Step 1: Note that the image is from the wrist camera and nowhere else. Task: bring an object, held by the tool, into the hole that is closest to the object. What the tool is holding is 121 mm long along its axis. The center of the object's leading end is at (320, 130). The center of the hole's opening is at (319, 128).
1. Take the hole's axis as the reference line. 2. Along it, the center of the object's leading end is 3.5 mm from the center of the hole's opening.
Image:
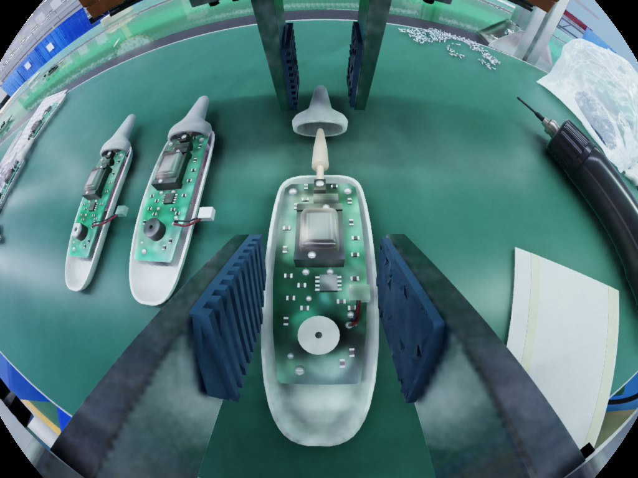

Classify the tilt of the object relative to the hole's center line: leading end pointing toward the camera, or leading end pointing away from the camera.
away
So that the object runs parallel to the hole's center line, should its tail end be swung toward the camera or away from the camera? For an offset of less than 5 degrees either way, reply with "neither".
away
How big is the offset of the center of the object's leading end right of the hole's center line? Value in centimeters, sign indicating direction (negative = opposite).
0.03
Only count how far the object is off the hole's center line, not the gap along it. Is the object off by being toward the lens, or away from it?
Toward the lens, 2.3 mm.
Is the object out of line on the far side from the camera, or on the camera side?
On the camera side, 2.3 mm.
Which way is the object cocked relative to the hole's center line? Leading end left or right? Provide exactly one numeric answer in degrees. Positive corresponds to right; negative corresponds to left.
-0.4
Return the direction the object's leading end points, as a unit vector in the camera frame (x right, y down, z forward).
[0.01, -0.88, 0.48]
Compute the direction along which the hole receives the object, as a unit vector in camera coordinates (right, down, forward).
[0.01, -0.94, 0.35]
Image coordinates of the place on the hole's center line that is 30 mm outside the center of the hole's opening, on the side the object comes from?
(318, 179)
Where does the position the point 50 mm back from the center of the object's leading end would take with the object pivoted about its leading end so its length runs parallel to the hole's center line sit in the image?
(318, 229)
